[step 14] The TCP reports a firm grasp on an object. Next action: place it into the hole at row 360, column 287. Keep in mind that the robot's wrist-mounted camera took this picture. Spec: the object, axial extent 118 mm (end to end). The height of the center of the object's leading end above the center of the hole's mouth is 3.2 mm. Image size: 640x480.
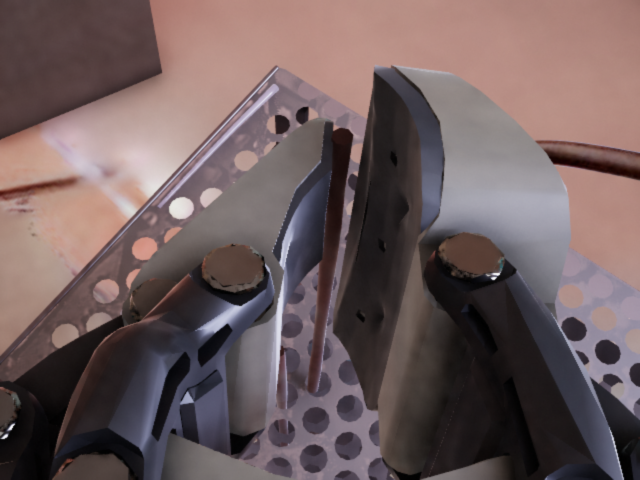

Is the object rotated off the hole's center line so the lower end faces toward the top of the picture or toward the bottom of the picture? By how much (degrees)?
6.6° down
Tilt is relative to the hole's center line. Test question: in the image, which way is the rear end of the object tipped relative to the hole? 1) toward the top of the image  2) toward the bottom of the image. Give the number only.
1
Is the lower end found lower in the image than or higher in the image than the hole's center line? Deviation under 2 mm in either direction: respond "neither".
lower
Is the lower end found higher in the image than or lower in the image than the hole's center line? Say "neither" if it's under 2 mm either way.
lower
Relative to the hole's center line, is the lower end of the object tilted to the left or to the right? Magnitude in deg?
1.1° left
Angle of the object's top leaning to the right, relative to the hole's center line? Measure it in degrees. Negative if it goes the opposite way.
1.1
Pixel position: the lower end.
(312, 388)
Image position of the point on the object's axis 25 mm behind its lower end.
(316, 355)
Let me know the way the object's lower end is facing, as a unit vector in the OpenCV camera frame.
[-0.05, 0.51, 0.86]
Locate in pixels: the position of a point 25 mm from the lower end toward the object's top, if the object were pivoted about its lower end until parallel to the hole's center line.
(314, 366)
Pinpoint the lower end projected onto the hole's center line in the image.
(287, 357)
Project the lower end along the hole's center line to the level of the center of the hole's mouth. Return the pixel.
(312, 390)
